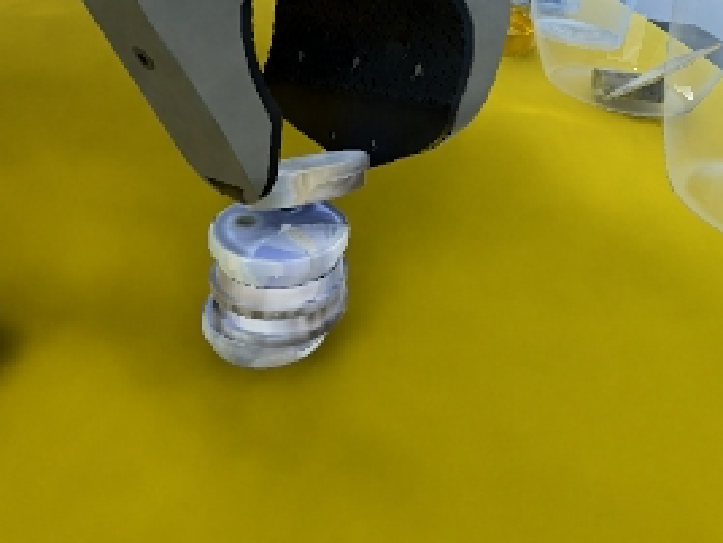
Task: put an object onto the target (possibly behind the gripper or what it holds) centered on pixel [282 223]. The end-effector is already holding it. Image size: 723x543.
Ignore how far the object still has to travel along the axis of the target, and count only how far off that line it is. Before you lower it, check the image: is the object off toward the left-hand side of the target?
No
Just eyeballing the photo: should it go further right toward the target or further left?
It should go further left.
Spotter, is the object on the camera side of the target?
No
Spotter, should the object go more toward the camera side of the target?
Yes
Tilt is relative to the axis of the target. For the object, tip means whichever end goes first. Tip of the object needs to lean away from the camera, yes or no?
Yes
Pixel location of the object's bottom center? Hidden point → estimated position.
(306, 194)
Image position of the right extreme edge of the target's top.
(350, 223)
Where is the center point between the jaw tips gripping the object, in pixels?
(302, 195)
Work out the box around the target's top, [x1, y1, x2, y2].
[208, 191, 349, 261]
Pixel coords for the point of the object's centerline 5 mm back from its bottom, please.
(302, 170)
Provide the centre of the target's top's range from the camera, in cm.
14.7 cm
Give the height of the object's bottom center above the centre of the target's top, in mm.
4.9
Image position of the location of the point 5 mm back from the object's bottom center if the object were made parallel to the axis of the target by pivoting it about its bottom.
(308, 172)
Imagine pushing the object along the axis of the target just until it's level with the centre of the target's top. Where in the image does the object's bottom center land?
(305, 215)
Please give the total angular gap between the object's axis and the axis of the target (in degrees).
24
